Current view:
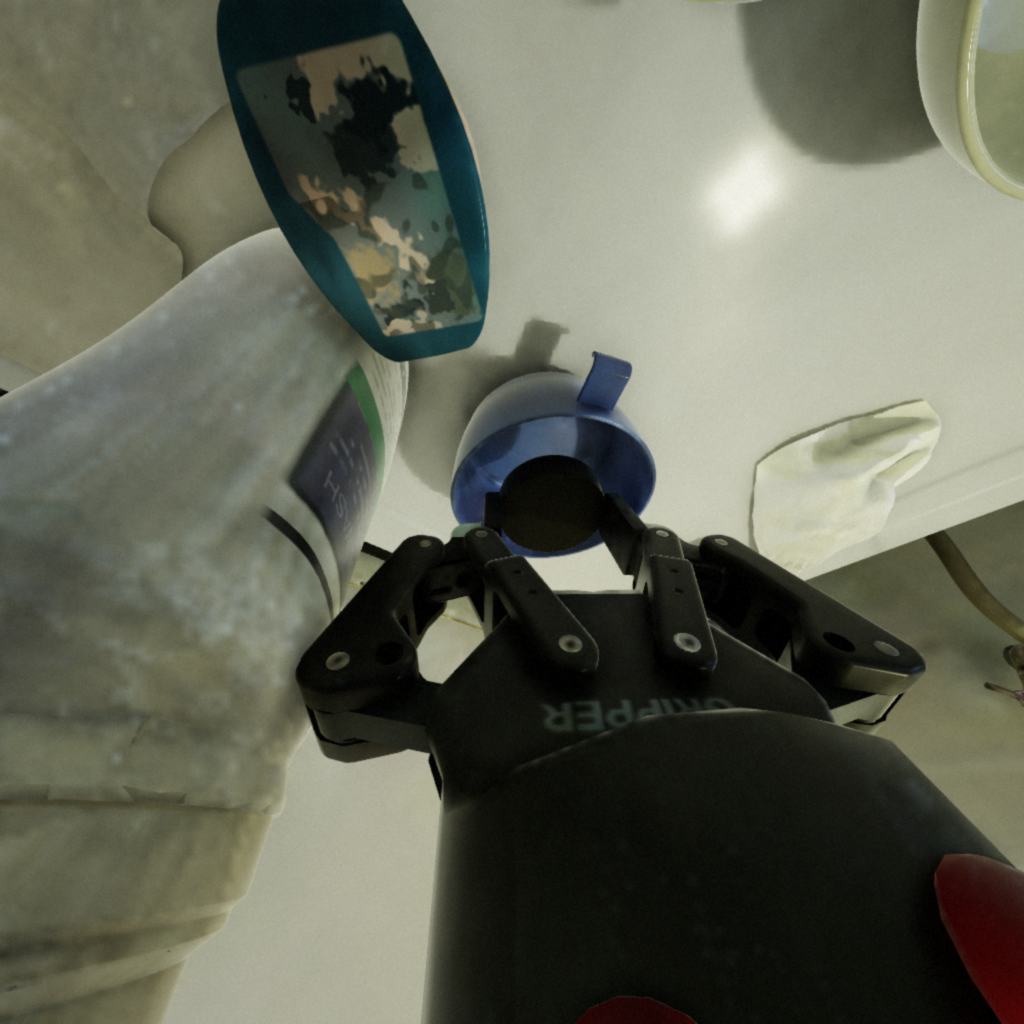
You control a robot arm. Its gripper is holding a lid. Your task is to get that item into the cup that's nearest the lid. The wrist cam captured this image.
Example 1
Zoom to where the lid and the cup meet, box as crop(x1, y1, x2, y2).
crop(370, 200, 770, 600)
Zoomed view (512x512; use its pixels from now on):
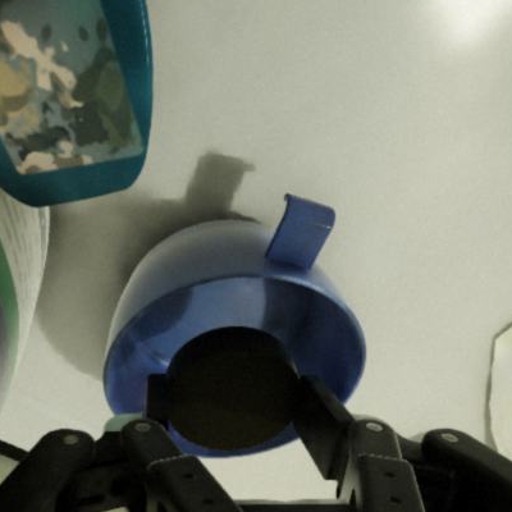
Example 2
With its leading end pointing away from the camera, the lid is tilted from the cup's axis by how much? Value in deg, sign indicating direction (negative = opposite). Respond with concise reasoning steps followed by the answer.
Leading end at (229,380)
10 mm back along its center line: (232,397)
If it were straight, that would be at (232,399)
The difference has a component of 1.8 px towards the camera
At about 1.81 px/mm, that's 1.8 / 1.81 = 1.0 mm
Its rear end leans asin(1.0 / 10) = 6° that way, so its leading end points away from the camera
So: 6
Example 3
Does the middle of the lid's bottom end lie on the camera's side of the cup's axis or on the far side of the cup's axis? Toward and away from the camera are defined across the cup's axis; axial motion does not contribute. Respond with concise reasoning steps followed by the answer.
Leading end at (229,380), cup at (233,385)
Gap along the axis ≈ 7.2 mm
Pushed straight in, it lands at (227,367)
Its miss has a component of 19.0 px towards the camera
Scale that way ≈ 1.74 px/mm
Offset = 19.0 / 1.74 = 10.9 mm
So: Camera's side
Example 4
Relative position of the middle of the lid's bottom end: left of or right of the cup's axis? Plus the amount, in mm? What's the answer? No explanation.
1.2 mm left
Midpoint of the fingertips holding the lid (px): (229,394)
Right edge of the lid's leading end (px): (294,368)
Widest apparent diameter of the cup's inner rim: 257 px
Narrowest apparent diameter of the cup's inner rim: 174 px
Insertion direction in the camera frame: [-0.05, -0.74, 0.67]
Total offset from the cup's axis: 11.0 mm
